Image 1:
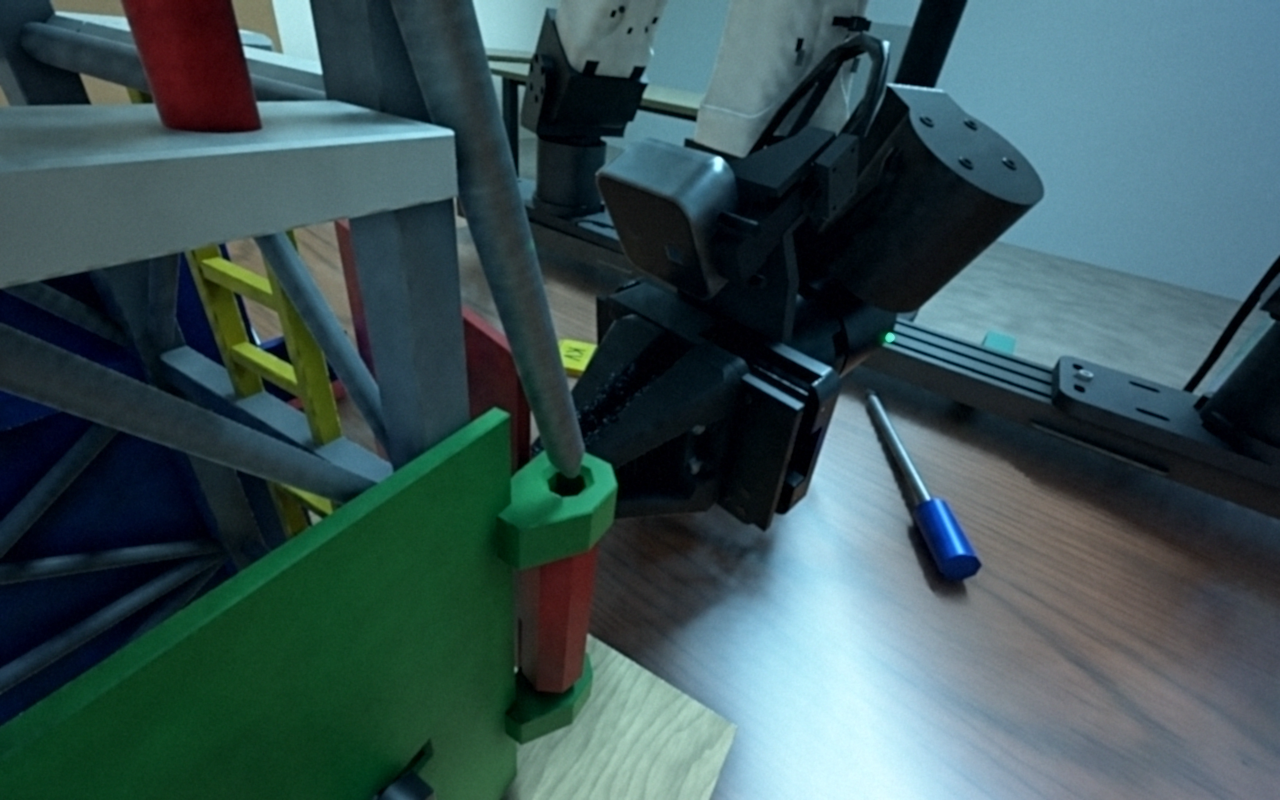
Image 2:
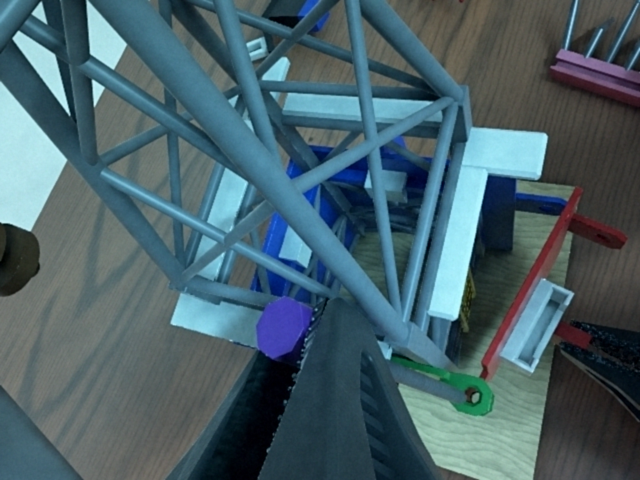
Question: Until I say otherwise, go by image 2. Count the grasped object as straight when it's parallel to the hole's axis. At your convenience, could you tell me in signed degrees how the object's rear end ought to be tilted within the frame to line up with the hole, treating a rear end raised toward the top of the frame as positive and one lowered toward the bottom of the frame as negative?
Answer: -7°

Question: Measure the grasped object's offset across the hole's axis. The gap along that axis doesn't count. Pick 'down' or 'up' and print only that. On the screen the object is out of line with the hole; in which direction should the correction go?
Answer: up

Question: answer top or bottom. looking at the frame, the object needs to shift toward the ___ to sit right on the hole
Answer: top

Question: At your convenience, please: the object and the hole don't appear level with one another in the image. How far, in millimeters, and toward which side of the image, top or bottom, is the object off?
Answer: Toward the bottom, 1.7 mm

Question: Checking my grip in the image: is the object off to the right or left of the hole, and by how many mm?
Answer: Left, 2.6 mm

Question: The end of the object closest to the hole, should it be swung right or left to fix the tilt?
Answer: It should be swung left.
